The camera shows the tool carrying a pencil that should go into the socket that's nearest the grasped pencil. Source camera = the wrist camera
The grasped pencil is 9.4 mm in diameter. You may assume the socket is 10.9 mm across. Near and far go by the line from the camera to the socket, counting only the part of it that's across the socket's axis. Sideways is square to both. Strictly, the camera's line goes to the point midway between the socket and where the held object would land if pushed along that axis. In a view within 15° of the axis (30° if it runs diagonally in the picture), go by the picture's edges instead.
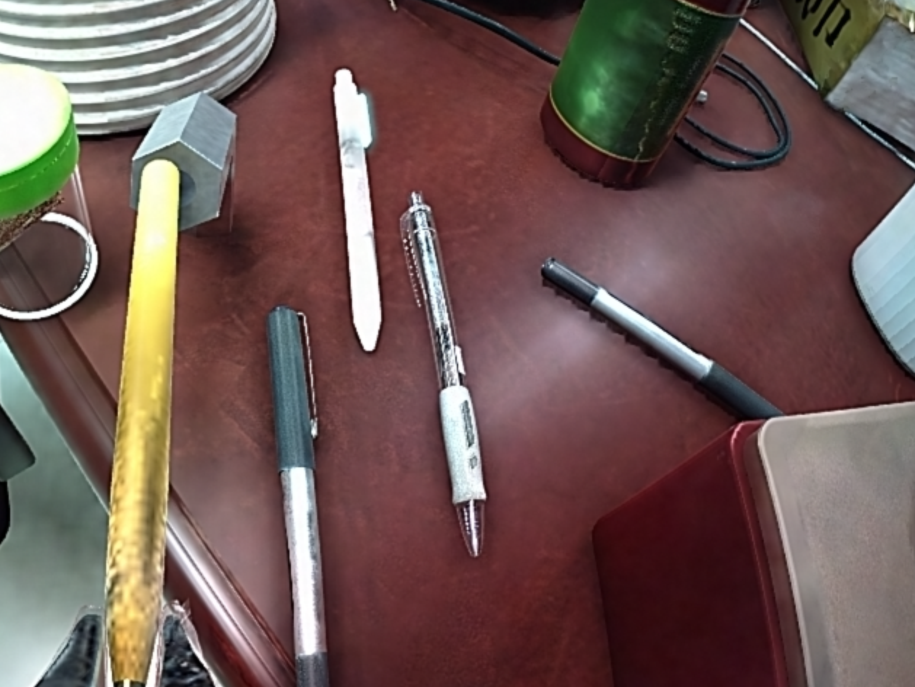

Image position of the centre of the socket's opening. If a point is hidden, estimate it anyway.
(175, 188)

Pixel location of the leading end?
(160, 175)

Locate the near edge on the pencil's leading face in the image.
(167, 161)

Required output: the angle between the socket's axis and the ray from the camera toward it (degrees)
23

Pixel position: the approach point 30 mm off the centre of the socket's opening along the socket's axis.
(156, 237)

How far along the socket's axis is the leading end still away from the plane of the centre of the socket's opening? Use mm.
2.9 mm

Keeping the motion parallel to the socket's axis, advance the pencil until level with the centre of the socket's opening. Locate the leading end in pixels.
(162, 171)

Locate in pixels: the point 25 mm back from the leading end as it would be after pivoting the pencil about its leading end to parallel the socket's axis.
(143, 214)

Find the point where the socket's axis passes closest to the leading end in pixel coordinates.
(173, 192)

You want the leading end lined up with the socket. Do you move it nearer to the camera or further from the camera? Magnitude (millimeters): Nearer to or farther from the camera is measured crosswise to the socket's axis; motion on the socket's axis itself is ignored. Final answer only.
3.0 mm further

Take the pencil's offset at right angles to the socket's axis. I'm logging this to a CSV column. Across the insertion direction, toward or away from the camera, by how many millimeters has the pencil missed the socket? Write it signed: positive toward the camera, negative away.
3.0

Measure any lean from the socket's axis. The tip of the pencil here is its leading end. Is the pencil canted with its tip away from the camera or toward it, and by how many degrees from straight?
Tip toward the camera, 9°

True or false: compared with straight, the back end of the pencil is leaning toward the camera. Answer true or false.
false

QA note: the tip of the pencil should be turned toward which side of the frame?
Right

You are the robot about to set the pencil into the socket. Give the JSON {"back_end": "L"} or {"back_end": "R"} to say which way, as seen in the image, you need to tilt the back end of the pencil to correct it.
{"back_end": "L"}

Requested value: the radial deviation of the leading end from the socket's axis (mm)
5.6
